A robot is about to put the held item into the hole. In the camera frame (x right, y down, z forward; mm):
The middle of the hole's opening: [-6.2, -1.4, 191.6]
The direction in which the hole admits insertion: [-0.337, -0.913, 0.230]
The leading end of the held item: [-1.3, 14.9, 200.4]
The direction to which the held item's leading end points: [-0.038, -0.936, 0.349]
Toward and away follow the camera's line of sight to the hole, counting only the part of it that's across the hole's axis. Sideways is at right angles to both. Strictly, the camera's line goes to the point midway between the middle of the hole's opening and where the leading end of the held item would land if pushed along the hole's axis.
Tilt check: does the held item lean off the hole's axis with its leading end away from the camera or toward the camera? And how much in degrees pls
away, 8°

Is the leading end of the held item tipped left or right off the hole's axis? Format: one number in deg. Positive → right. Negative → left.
17

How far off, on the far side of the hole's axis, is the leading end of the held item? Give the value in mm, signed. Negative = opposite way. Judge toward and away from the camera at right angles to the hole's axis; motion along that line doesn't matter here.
12.5
